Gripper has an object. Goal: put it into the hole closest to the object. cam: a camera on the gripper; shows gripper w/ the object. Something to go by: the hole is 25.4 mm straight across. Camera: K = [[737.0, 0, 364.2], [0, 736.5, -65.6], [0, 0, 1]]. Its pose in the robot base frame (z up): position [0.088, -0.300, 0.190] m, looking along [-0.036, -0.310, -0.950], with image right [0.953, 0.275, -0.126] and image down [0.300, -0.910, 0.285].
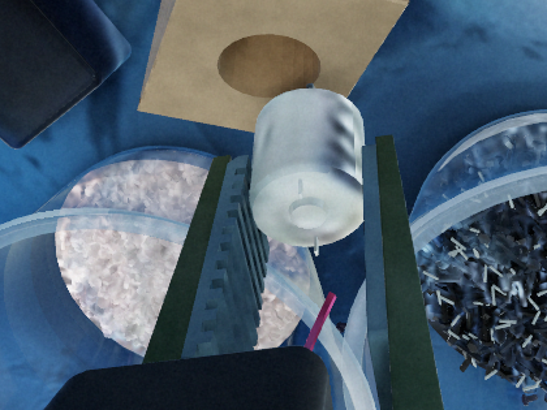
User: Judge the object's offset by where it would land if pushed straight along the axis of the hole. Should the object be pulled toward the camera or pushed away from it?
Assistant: pushed
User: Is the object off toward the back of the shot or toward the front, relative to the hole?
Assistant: Toward the front
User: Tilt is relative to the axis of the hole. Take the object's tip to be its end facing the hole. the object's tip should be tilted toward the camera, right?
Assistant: yes
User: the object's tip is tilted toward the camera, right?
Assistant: no
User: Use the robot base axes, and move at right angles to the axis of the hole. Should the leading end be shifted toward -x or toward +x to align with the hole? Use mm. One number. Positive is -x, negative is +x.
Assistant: 9.4
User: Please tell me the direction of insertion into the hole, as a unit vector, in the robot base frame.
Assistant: [-0.27, 0.37, -0.89]
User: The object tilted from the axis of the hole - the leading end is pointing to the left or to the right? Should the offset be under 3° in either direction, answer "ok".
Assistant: ok
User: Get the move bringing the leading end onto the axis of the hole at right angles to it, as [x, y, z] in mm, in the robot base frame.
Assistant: [-9.4, -4.0, 1.2]
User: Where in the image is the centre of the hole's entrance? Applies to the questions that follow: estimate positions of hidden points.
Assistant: (269, 67)
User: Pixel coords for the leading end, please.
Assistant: (310, 85)
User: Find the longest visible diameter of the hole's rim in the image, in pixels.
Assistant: 104 px
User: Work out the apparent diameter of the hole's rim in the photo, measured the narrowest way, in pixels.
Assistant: 64 px
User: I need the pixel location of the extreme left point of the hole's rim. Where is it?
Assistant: (217, 66)
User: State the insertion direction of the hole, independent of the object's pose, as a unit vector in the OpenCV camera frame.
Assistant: [-0.04, -0.67, 0.74]
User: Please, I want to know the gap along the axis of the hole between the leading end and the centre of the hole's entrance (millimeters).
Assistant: 6.7 mm
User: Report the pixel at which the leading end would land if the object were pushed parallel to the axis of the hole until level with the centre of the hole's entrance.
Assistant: (310, 63)
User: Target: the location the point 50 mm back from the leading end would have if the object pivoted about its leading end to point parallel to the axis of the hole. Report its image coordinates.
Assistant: (307, 303)
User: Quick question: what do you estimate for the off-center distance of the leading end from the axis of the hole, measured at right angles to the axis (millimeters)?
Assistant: 10.3 mm
